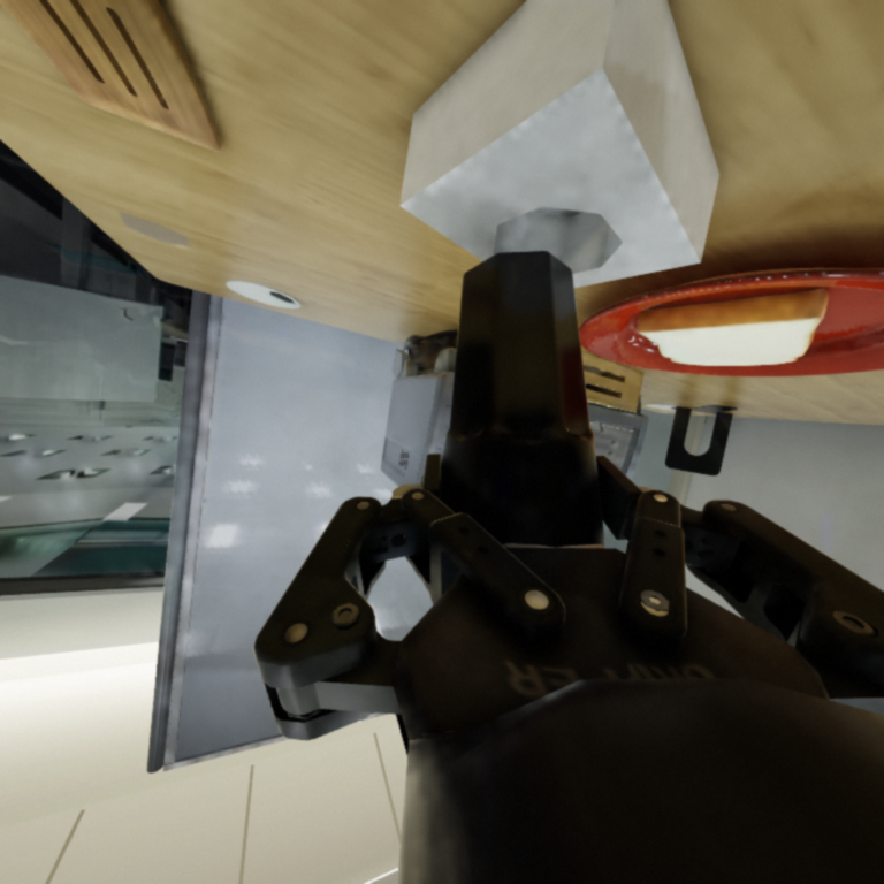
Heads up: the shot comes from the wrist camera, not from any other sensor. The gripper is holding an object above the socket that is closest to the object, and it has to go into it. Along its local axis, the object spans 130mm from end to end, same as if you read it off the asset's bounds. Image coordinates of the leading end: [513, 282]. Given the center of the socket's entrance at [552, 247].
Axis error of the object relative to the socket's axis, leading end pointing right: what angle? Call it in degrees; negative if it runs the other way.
-10

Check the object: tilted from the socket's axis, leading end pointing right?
No

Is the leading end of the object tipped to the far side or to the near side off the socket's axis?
Far side

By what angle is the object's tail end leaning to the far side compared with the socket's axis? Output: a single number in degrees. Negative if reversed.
-5

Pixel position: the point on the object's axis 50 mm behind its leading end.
[514, 382]

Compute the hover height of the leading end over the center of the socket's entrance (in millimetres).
17.4 mm

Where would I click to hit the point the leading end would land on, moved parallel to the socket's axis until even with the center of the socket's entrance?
[520, 246]
